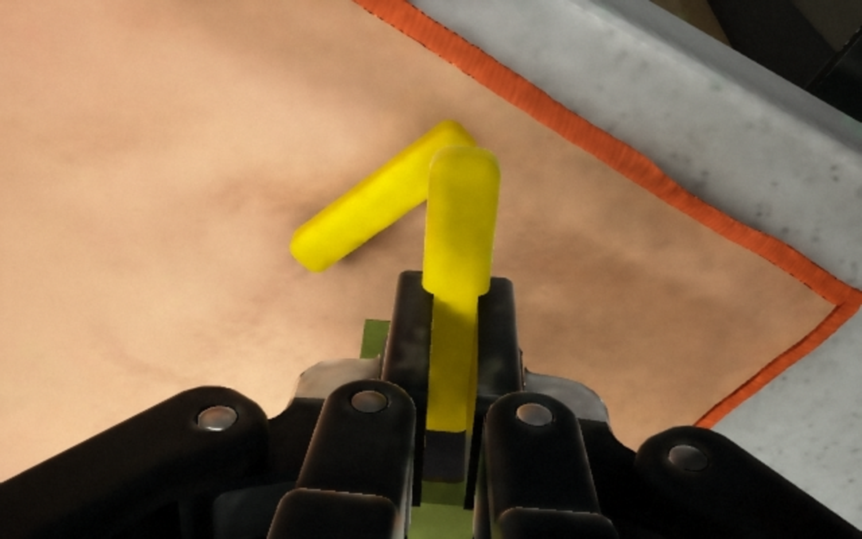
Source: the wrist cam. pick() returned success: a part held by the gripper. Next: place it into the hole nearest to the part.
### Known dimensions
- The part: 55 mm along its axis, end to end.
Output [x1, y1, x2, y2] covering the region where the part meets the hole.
[290, 240, 580, 530]
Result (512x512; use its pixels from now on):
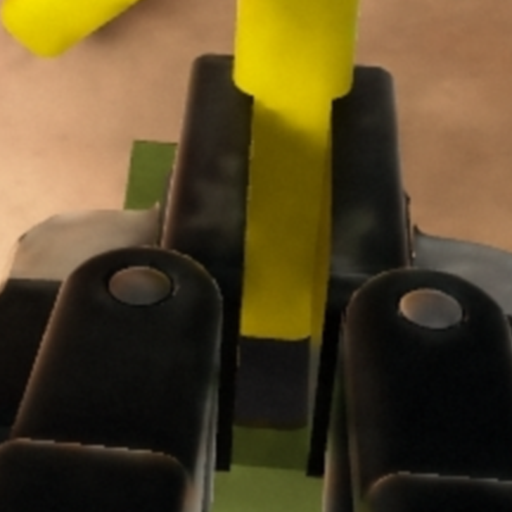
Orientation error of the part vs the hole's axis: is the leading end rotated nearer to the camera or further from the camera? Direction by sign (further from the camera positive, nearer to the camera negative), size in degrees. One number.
-23
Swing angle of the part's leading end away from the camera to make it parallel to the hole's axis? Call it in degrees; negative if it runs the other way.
23
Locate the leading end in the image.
(271, 322)
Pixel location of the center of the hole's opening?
(265, 373)
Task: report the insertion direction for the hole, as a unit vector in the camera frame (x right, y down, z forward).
[-0.03, 0.59, 0.80]
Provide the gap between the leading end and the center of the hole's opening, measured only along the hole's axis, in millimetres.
12.8 mm
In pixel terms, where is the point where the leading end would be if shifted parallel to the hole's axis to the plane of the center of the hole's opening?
(266, 372)
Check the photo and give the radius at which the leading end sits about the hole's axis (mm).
0.2 mm
